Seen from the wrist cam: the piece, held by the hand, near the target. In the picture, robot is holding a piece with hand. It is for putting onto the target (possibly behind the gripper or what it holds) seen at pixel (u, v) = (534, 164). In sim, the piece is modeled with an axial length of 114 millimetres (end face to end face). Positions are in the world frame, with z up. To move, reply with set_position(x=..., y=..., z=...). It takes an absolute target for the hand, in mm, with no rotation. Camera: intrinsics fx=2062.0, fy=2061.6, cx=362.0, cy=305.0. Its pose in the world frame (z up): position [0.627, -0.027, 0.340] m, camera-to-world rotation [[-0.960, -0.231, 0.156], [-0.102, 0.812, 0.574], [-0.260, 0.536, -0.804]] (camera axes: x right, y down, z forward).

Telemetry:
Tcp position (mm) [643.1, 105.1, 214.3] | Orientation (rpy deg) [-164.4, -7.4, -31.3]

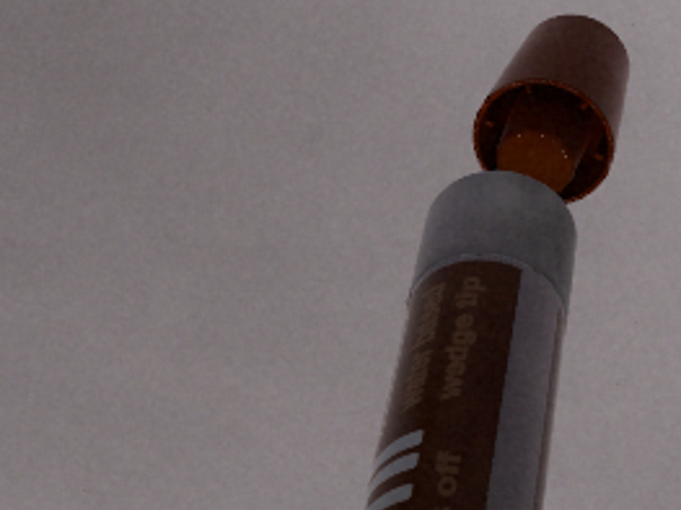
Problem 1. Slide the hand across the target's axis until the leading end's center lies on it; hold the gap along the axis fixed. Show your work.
Now at [643.1, 105.1, 214.3]
Move by [-0.1, 2.8, 0.0]
x: 643.1 - 0.1 = 643.0
y: 105.1 + 2.8 = 107.9
z: 214.3 + 0.0 = 214.3
So: set_position(x=643.0, y=107.9, z=214.3)
